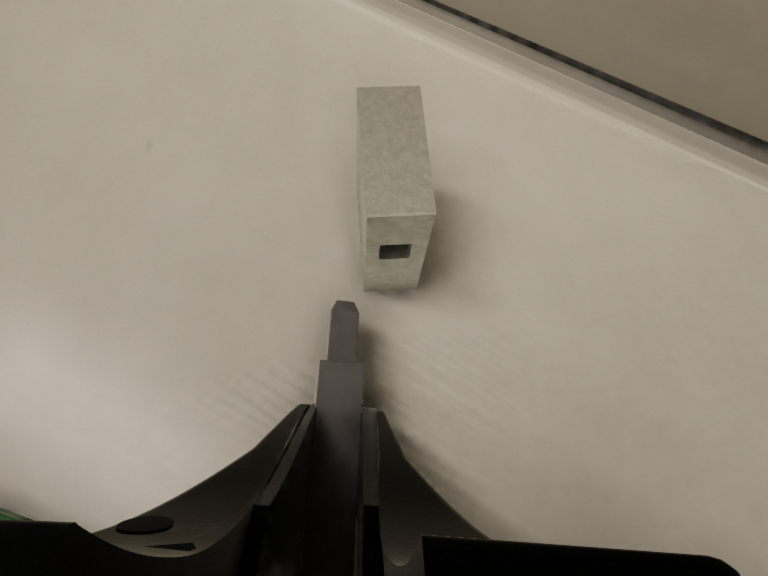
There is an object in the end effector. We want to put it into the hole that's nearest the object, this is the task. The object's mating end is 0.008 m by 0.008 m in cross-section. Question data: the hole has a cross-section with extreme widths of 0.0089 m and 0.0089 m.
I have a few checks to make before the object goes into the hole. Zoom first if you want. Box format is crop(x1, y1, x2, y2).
crop(230, 180, 490, 440)
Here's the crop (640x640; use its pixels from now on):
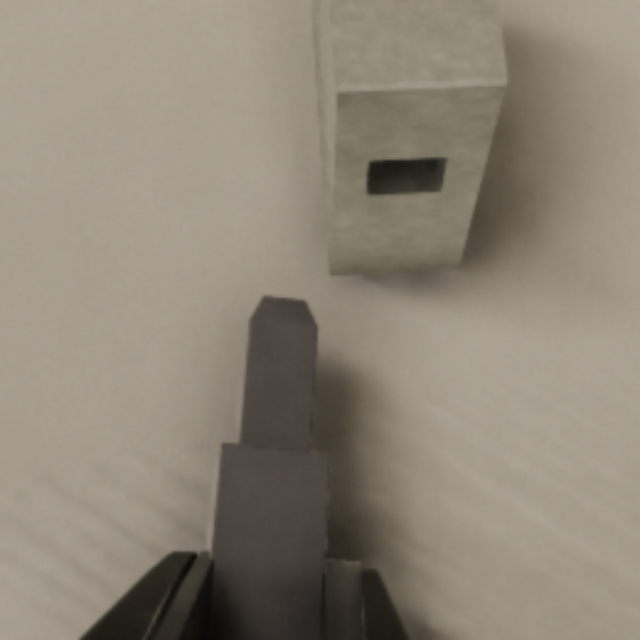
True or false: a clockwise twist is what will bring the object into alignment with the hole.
False
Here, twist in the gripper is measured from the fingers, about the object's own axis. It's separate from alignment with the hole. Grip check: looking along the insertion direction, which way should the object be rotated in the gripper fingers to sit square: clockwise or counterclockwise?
Counterclockwise
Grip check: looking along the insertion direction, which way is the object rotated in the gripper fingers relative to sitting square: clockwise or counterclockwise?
Clockwise
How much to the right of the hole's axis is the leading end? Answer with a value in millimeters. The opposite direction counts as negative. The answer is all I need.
-15.5
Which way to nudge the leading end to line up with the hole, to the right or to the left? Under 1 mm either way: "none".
Right
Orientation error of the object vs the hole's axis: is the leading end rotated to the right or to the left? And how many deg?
6° right
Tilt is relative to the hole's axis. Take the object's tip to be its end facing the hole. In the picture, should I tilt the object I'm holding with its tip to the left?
Yes
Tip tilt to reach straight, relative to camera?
6° toward the camera.
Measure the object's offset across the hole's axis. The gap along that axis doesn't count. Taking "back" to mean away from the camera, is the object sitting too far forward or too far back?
too far back
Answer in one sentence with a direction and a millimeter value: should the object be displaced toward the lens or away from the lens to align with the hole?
It should be displaced 11.4 mm toward the lens.
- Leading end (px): (282, 305)
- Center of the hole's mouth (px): (405, 176)
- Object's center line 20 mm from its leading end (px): (270, 465)
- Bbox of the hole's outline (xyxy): [365, 157, 447, 195]
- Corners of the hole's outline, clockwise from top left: (368, 161), (447, 157), (440, 191), (365, 195)
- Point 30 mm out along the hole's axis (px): (429, 430)
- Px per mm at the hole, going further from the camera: 3.9
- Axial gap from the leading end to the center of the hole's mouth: 10.3 mm
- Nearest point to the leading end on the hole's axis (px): (413, 259)
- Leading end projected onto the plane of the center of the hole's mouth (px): (278, 227)
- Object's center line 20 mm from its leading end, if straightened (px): (290, 470)
